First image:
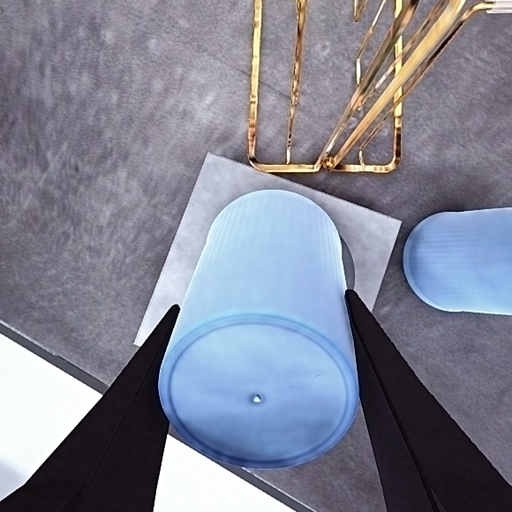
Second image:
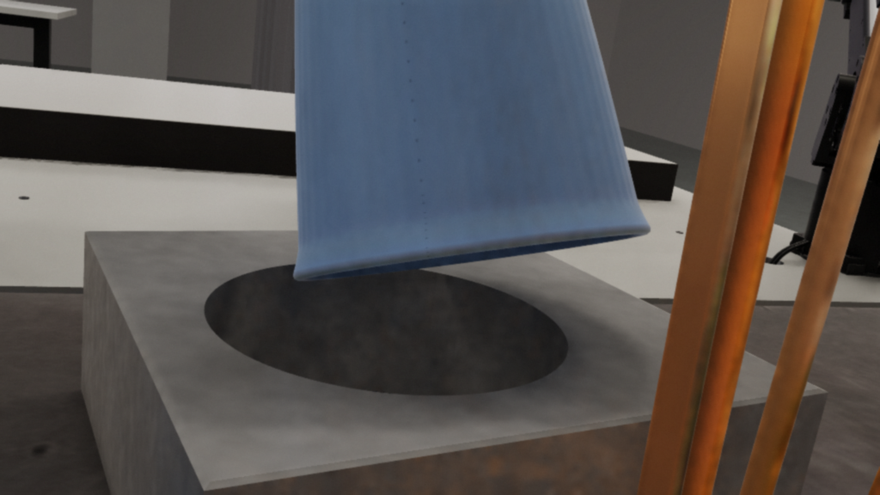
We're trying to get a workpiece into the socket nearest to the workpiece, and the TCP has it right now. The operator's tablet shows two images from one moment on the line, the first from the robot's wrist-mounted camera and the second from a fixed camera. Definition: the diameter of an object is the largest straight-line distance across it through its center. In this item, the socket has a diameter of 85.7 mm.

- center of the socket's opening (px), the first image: (291, 275)
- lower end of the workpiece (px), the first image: (273, 256)
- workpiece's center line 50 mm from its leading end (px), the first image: (268, 297)
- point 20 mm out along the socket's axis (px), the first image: (294, 276)
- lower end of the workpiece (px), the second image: (471, 258)
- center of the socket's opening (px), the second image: (389, 315)
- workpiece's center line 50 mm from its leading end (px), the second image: (443, 51)
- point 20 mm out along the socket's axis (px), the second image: (399, 235)
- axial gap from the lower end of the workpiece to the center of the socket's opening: 16.3 mm
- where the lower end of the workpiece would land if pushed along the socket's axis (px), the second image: (461, 322)
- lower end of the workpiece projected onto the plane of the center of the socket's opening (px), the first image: (272, 257)
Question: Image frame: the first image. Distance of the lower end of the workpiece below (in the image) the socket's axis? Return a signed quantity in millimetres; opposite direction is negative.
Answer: -12.1
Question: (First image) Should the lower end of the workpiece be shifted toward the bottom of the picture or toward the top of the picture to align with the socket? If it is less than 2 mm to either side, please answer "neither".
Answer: down
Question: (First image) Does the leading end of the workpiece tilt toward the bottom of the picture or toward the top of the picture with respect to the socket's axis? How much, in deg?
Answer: up, 23 degrees
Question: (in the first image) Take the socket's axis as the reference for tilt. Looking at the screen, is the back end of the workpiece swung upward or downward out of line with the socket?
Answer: downward
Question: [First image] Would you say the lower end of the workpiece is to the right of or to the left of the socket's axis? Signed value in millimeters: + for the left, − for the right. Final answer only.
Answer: 12.8
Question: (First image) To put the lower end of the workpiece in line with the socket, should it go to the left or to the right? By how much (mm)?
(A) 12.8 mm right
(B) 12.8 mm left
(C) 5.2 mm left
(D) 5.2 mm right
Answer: A
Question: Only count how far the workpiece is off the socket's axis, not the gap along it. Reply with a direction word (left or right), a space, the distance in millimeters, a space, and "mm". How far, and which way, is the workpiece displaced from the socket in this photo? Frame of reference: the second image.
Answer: right 17.4 mm
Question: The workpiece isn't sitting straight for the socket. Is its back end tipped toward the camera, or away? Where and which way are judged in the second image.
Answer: Away
